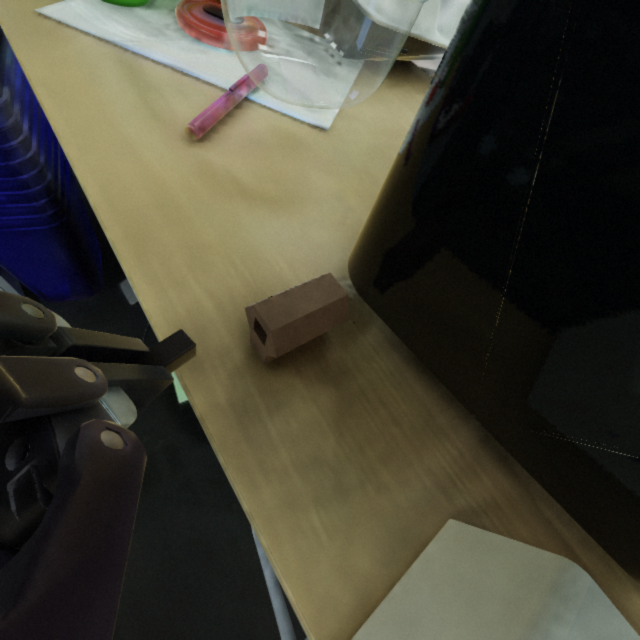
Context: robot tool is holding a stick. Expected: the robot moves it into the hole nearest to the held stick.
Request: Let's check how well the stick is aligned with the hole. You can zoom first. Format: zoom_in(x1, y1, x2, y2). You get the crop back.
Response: zoom_in(110, 220, 280, 390)
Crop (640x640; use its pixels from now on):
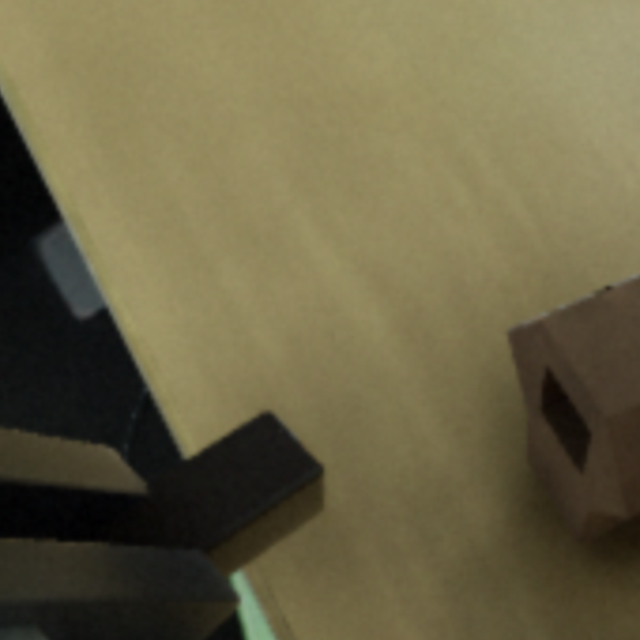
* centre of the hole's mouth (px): [564, 421]
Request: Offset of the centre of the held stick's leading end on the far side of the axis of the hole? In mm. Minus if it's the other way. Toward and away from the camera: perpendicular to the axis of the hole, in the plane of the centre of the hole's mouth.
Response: -4.0
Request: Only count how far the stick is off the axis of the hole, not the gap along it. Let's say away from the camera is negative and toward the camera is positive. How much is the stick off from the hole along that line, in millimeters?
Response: +4.0 mm
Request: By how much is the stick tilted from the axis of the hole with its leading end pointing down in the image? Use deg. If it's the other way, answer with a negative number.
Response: -11
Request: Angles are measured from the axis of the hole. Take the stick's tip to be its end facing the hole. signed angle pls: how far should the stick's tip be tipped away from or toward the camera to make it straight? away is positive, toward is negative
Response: -8°
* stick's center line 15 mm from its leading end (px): [171, 544]
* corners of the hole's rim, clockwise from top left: [545, 362], [591, 432], [582, 477], [540, 410]
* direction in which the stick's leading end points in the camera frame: [0.63, -0.54, 0.56]
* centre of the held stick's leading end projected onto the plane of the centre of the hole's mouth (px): [543, 353]
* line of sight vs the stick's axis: 76 deg
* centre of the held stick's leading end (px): [300, 458]
